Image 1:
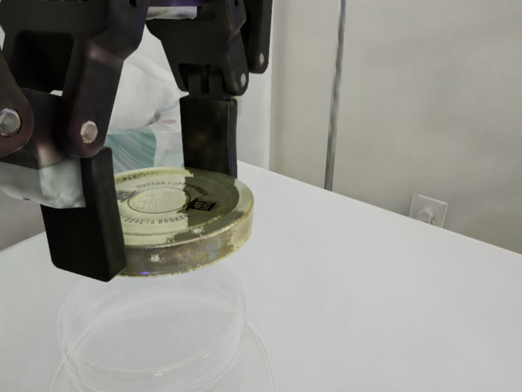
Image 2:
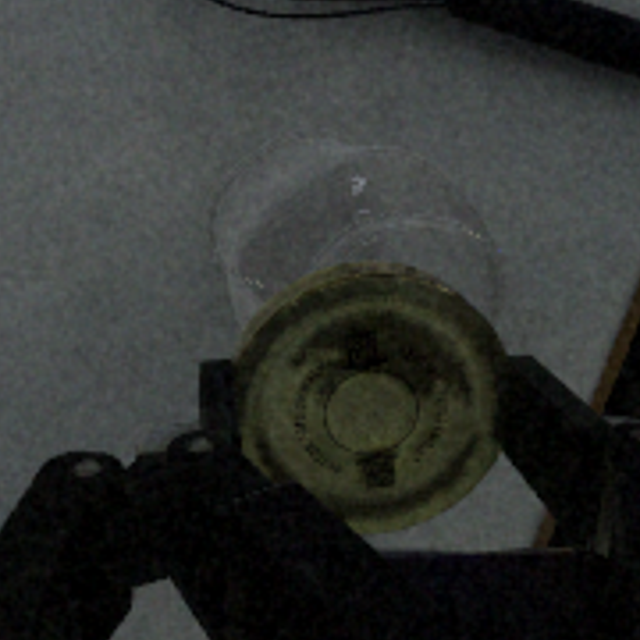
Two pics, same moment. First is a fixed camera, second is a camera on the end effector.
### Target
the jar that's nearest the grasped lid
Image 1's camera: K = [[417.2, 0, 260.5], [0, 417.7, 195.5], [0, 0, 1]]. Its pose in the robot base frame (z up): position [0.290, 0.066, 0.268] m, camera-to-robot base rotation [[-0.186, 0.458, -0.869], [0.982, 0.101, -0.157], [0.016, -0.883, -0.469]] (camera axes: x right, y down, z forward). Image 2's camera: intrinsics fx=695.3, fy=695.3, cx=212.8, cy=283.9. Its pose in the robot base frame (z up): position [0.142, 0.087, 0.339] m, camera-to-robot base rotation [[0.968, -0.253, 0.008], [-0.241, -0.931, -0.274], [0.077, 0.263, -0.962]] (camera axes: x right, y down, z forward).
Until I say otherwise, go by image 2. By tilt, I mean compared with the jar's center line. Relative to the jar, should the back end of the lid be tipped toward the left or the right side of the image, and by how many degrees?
Toward the right side, 4 degrees
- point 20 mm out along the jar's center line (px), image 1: (147,249)
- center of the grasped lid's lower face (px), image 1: (162,224)
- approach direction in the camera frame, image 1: [-0.02, 0.88, 0.47]
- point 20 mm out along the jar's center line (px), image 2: (448,361)
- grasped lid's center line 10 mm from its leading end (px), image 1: (160,199)
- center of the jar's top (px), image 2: (417,333)
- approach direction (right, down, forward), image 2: [-0.08, -0.26, 0.96]
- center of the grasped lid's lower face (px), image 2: (360,392)
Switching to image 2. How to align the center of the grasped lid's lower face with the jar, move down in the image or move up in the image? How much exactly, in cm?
0.90 cm up
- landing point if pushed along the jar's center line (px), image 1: (166,260)
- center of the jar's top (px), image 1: (154,299)
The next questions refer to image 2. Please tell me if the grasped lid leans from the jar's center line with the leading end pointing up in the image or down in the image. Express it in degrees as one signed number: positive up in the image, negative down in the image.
2
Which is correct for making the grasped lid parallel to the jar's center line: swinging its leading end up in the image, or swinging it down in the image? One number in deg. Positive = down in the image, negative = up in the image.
2
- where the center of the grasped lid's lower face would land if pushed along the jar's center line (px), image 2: (343,367)
